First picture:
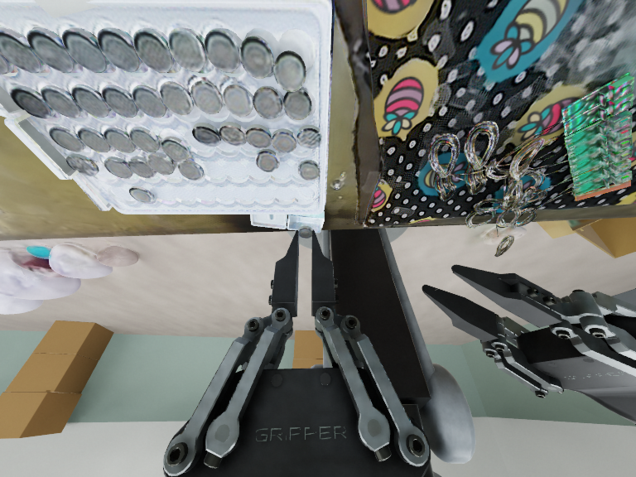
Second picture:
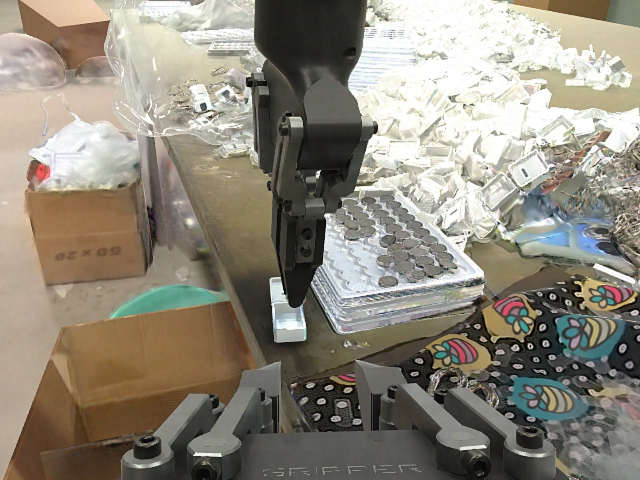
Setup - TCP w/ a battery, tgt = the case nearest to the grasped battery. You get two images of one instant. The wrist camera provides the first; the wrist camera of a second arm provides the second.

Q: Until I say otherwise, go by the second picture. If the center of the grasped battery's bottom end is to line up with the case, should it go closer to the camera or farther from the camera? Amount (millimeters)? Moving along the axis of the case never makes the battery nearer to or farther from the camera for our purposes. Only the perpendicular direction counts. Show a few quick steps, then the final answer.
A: The second picture: leading end at (295, 300), case at (288, 315)
The first picture: leading end at (305, 230), case at (305, 224)
Let g be the gap along the axis, d the offset away from the second picture's camera, and s the offset to the right in the second picture
s ≈ 3.9 mm
In the second picture it looks 8.0 mm out along the axis: 0.81 g + 0.58 d = 8.0
In the first picture it looks 0.3 mm across the axis (right is positive): -0.98 d + 0.18 s = 0.3
Solving: g = 9.6 mm, d = 0.4 mm
=> 0.4 mm closer
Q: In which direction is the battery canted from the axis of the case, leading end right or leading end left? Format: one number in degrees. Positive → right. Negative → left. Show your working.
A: Leading end at (295, 300)
10 mm back along its center line: (296, 285)
If it were straight, that would be at (295, 285)
The difference has a component of 1.0 px right
At about 1.79 px/mm, that's 1.0 / 1.79 = 0.6 mm
Its tail end leans asin(0.6 / 10) = 3° that way, so its leading end points left
=> -3
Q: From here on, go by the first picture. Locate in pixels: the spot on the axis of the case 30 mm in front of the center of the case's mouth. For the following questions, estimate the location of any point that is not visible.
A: (303, 256)
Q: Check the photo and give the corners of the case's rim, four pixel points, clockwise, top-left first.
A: (290, 215), (322, 219), (319, 232), (288, 228)
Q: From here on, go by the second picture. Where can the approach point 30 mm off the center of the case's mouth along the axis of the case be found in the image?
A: (288, 270)
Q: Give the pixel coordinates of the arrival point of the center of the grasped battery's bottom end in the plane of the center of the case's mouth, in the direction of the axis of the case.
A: (295, 314)
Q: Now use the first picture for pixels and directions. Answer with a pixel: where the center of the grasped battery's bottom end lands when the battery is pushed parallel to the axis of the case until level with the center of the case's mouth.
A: (305, 220)
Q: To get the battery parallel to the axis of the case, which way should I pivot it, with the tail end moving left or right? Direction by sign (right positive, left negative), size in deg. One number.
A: -1
